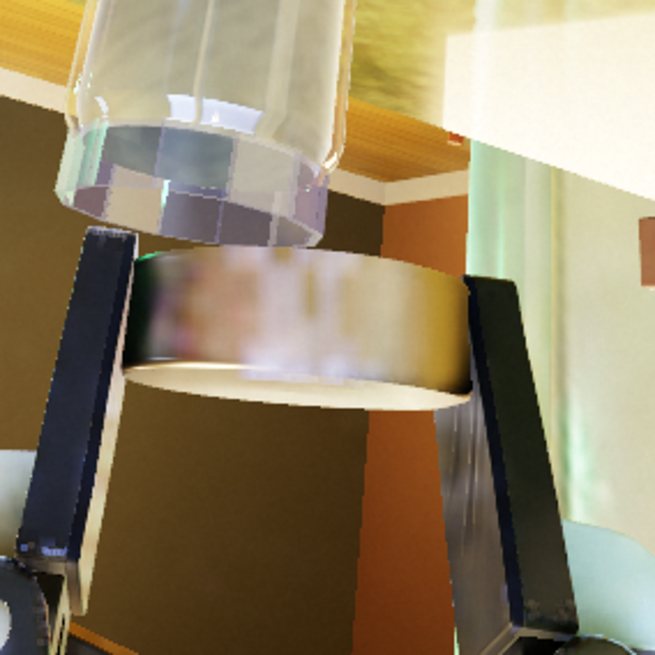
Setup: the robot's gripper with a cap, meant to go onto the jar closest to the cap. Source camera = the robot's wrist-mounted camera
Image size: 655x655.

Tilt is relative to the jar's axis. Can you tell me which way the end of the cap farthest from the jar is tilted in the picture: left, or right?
Right
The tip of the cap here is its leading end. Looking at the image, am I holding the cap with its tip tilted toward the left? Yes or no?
Yes
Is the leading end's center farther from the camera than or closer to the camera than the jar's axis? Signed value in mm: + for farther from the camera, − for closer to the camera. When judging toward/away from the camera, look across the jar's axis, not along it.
-7.6
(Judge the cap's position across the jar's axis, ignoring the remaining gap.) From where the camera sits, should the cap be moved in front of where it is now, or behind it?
behind
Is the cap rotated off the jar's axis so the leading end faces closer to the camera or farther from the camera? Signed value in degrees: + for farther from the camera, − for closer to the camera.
4
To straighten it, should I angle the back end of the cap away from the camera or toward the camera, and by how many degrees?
Away from the camera, 4 degrees
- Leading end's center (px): [294, 284]
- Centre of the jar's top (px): [188, 220]
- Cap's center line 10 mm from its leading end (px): [291, 367]
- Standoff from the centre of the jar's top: 7.1 mm
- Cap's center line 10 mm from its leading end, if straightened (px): [285, 366]
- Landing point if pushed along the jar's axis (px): [300, 229]
